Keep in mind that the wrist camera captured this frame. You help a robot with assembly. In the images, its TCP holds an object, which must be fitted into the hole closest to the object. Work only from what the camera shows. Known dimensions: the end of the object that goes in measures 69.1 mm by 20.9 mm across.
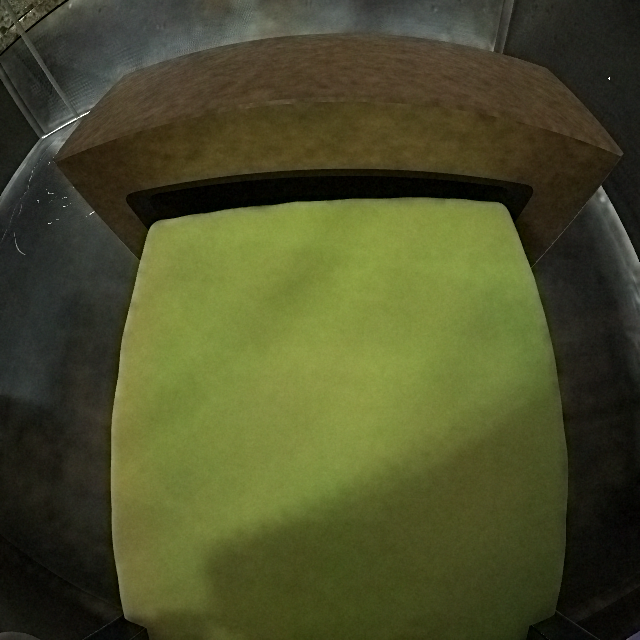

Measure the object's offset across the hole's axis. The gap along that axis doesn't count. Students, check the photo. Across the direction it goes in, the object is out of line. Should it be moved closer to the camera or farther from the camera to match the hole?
Closer

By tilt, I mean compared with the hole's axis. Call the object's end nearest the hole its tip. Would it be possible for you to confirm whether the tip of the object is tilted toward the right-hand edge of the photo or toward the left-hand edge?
It is tilted toward the left-hand edge.
